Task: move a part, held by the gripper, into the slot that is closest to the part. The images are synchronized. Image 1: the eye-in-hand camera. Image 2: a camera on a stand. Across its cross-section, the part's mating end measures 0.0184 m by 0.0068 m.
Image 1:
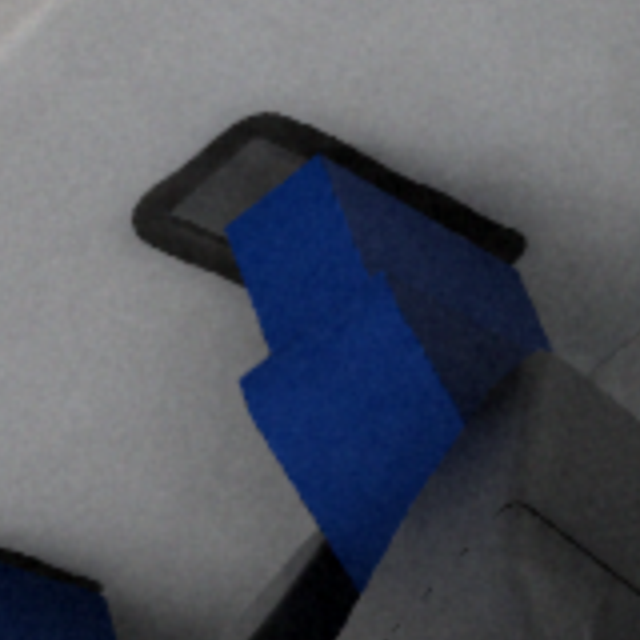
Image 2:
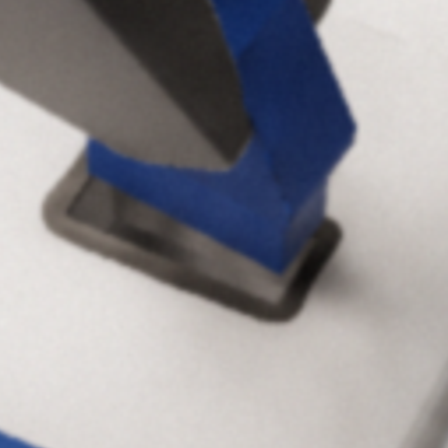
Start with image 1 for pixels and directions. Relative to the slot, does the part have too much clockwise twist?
Yes.

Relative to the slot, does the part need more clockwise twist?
No.

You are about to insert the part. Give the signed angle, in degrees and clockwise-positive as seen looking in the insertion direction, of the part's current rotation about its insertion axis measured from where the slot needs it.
+4.8°

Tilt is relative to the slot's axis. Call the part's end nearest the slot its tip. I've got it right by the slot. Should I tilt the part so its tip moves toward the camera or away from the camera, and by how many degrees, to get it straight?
Tip away from the camera, 1.6°

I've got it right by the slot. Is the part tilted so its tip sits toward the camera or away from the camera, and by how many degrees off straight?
Tip toward the camera, 1.6°

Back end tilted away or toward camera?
away

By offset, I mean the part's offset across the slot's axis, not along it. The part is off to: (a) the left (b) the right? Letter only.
b

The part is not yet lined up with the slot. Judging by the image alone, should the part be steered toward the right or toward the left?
Toward the left

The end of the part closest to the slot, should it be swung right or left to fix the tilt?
It should be swung right.

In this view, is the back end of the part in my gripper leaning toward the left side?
No

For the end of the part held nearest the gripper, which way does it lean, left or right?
right
